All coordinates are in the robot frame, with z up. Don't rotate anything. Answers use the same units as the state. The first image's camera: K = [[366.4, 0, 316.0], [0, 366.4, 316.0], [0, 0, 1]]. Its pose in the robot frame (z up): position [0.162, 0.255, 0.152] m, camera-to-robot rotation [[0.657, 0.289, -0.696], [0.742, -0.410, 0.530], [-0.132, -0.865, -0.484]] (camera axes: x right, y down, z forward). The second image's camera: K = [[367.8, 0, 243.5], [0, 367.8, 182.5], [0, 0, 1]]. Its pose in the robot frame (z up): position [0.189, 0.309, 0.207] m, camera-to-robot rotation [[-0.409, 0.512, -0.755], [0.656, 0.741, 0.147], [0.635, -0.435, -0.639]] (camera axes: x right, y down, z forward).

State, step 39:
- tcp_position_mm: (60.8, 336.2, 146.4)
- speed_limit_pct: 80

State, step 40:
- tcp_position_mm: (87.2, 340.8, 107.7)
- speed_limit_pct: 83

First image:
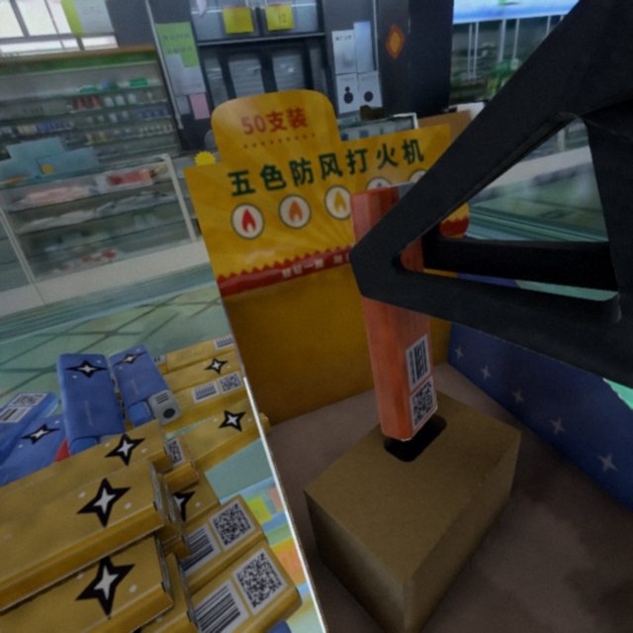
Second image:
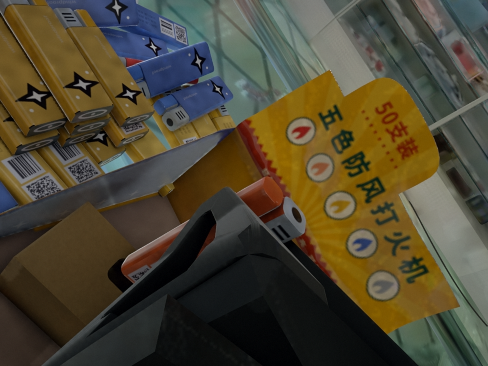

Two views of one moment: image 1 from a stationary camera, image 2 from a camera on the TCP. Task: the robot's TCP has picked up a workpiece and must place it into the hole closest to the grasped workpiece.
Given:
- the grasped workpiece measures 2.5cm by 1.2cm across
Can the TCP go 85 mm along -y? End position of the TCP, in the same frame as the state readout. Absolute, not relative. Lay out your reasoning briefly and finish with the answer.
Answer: Now at (87.2, 340.8, 107.7)
Move by (0.0, -85.0, 0.0)
x: 87.2 + 0.0 = 87.2
y: 340.8 - 85.0 = 255.8
z: 107.7 + 0.0 = 107.7
Answer: (87.2, 255.8, 107.7)
